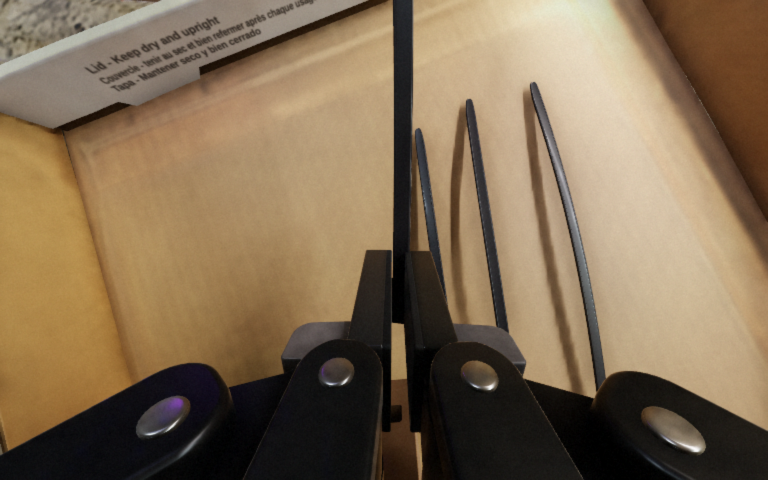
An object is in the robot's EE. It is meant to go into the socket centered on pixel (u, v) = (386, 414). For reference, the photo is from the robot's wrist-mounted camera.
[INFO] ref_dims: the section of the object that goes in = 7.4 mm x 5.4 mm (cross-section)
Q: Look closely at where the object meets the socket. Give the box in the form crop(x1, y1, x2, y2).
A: crop(280, 210, 550, 480)
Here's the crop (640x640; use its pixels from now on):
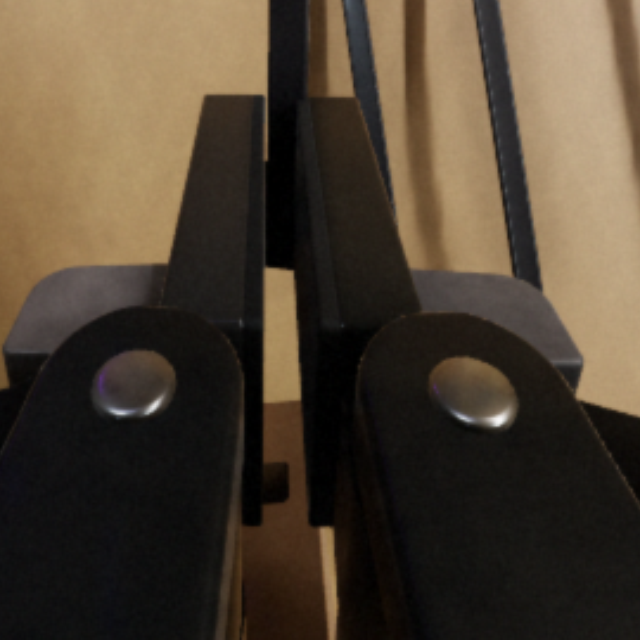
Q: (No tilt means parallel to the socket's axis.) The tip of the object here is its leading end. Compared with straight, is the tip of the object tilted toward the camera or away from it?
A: The tip is tilted 9° away from the camera.
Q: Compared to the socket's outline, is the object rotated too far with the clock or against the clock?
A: with
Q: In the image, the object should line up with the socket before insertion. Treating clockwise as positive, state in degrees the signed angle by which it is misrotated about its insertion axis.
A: +12°
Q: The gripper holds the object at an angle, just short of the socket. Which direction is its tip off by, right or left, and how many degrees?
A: Left, 5 degrees
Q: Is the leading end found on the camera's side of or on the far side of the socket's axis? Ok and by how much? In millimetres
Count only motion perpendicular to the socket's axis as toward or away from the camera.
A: 0 mm
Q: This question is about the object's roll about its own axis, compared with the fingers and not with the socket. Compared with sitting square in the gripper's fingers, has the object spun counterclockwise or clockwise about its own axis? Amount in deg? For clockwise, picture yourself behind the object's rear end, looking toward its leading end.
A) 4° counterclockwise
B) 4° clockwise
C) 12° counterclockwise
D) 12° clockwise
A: D
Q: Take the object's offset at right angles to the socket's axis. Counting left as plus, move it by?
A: 7 mm
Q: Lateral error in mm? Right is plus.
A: 7 mm
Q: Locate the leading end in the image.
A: (282, 261)
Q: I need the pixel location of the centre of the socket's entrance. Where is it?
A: (253, 483)
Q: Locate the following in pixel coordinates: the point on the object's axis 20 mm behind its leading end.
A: (280, 108)
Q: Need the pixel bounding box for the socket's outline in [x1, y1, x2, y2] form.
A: [215, 461, 289, 508]
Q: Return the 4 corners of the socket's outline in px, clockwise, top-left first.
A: (220, 466), (288, 461), (289, 502), (215, 508)
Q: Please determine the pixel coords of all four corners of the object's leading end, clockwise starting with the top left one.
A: (258, 247), (314, 253), (309, 276), (249, 269)
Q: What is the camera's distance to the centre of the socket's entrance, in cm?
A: 9.8 cm
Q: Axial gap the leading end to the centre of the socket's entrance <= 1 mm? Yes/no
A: no
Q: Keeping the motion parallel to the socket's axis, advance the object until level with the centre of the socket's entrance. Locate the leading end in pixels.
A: (308, 474)
